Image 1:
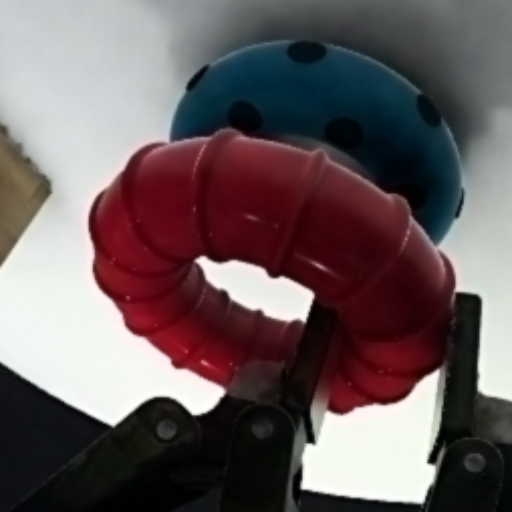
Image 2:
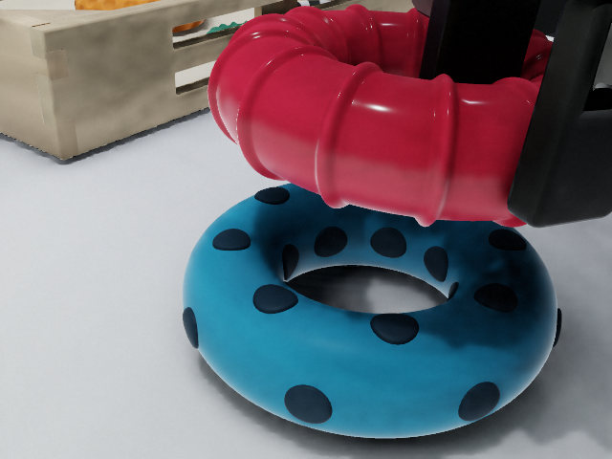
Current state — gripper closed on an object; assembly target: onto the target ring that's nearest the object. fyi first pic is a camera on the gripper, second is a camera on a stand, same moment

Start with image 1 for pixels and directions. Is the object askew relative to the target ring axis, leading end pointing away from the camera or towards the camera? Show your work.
Leading end at (281, 254)
20 mm back along its center line: (257, 314)
If it were straight, that would be at (259, 317)
The difference has a component of 2.1 px towards the camera
At about 1.76 px/mm, that's 2.1 / 1.76 = 1.2 mm
Its rear end leans asin(1.2 / 20) = 3° that way, so its leading end points away from the camera
So: Away
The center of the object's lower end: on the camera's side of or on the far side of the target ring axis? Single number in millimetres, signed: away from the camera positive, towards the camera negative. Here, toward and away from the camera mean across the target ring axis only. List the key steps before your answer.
Image 1: leading end at (281, 254), target ring at (297, 211)
Image 2: leading end at (408, 156), target ring at (371, 236)
Let g be the gap along the axis, d the offset away from image 1's camera, and s the offset to the right in image 1
s ≈ -0.3 mm
In image 1 it looks 12.6 mm out along the axis: 0.79 g + 0.62 d = 12.6
In image 2 it looks 7.3 mm across the axis (right is positive): -0.95 d + 0.3 s = 7.3
Solving: g = 22.1 mm, d = -7.8 mm
So: -7.8
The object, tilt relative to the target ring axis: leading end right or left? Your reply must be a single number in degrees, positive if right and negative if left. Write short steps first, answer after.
Leading end at (281, 254)
20 mm back along its center line: (257, 314)
If it were straight, that would be at (259, 317)
The difference has a component of 2.2 px left
At about 4.06 px/mm, that's 2.2 / 4.06 = 0.5 mm
Its rear end leans asin(0.5 / 20) = 1° that way, so its leading end points right
So: 1
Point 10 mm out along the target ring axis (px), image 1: (288, 236)
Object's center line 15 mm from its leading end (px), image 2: (418, 95)
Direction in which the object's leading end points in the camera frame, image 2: [-0.09, 0.88, 0.46]
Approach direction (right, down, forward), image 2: [-0.03, 0.87, 0.49]
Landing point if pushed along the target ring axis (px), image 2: (399, 234)
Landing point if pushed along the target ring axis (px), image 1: (302, 195)
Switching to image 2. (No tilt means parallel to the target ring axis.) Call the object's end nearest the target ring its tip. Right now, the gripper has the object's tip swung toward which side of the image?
Left
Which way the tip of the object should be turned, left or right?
It should be turned to the right.
